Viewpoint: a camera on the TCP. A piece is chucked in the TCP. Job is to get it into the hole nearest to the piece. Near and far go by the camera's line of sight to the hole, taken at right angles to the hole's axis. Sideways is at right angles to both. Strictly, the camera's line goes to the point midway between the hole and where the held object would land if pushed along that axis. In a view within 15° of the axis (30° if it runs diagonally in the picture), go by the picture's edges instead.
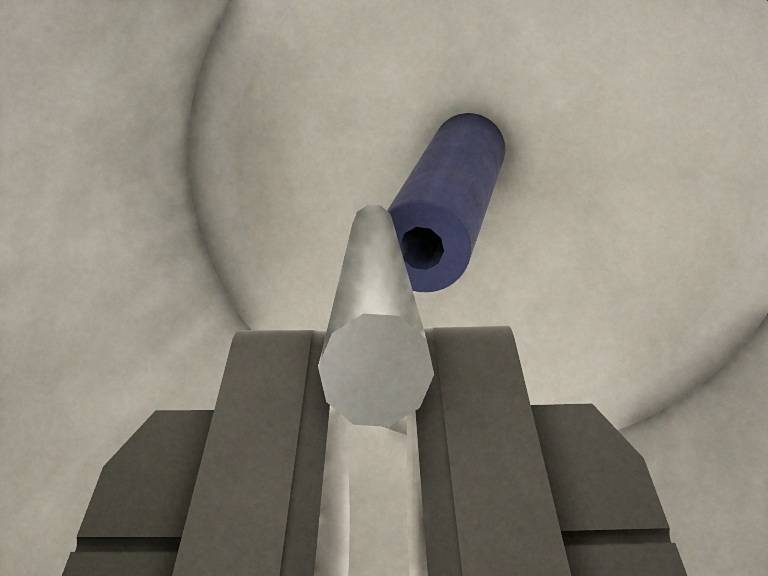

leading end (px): (372, 225)
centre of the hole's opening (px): (421, 248)
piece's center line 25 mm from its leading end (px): (373, 244)
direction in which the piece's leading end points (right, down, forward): [-0.02, -0.16, 0.99]
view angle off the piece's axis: 5 deg
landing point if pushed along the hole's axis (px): (377, 217)
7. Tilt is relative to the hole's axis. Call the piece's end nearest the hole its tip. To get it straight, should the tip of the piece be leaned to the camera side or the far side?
Lean it 20° to the camera side.
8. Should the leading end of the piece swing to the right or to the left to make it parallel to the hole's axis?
right
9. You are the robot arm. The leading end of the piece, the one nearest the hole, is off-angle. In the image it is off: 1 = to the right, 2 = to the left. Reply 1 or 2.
2
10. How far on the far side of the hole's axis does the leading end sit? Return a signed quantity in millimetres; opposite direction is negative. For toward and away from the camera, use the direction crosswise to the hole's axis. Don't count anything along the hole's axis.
-0.9
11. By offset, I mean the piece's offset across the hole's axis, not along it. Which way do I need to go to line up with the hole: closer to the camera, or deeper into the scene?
Deeper into the scene.
